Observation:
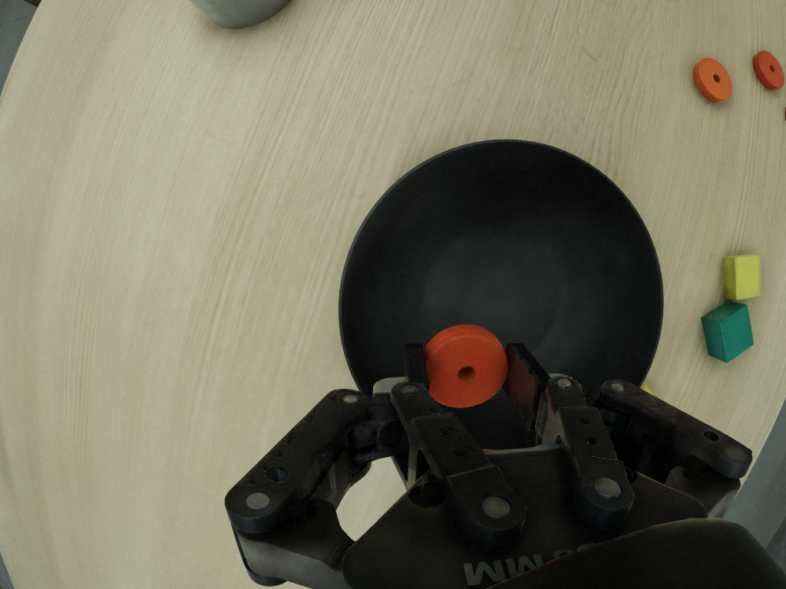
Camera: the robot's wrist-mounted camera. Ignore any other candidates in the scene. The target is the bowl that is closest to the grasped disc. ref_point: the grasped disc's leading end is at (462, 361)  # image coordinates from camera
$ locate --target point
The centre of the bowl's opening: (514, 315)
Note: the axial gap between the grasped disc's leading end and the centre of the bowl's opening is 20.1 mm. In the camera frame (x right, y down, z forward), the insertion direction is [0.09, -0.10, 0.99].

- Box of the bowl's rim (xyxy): [341, 142, 660, 469]
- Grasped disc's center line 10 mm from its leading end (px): (466, 373)
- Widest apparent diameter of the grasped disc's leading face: 84 px
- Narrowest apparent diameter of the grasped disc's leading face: 70 px
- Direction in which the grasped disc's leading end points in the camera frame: [-0.02, -0.38, 0.93]
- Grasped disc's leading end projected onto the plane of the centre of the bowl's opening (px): (458, 350)
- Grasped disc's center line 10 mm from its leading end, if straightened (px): (463, 367)

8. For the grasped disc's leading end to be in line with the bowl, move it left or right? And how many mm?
Right, 26.4 mm

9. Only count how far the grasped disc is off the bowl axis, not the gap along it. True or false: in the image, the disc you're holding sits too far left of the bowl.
True

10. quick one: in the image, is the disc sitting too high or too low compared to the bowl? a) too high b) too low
b

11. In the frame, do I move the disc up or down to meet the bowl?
up

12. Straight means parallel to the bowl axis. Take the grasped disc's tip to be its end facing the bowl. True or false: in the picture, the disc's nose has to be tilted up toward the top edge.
False

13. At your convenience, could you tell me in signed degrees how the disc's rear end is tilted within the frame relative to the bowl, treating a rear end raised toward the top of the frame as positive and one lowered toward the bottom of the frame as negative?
-16°
